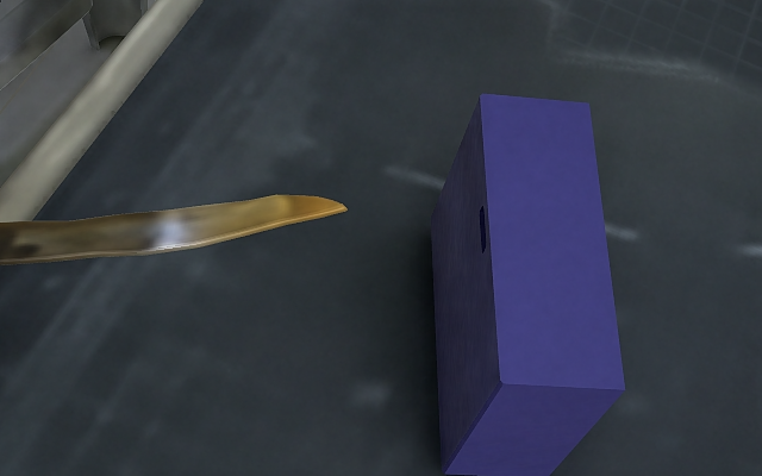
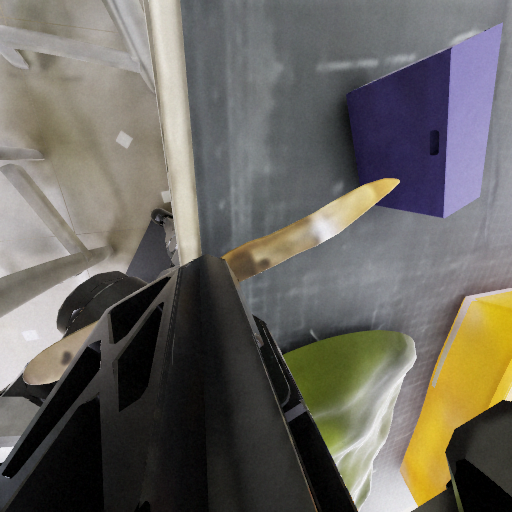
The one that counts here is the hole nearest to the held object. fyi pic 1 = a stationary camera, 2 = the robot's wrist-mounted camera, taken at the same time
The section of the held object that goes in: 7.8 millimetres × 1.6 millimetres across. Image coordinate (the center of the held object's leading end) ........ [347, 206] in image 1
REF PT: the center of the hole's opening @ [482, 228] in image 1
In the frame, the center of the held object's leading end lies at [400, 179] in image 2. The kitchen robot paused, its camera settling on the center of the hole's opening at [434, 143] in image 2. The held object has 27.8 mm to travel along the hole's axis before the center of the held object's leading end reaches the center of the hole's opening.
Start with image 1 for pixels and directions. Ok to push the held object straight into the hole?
Not yet. Tilt the held object's rear end 8° up in the image and 7° closer to the camera, pivoting on its leading end. Twist it 21° clockwise, as seen from its rear end. Shift the held object 2.4 mm down in the image and 8.2 mm farther from the camera. Then push it straight in.
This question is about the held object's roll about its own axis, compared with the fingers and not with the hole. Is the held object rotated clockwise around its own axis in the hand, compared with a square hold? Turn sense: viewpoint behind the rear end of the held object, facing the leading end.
no
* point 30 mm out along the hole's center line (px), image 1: [329, 217]
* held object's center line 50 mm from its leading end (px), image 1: [73, 224]
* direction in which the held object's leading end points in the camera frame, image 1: [1.00, -0.07, 0.04]
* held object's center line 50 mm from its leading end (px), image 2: [278, 243]
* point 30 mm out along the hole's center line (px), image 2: [376, 175]
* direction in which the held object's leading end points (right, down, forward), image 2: [0.88, -0.46, -0.06]
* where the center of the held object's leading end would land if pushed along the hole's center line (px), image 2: [457, 147]
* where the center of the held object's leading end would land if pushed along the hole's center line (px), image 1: [494, 217]
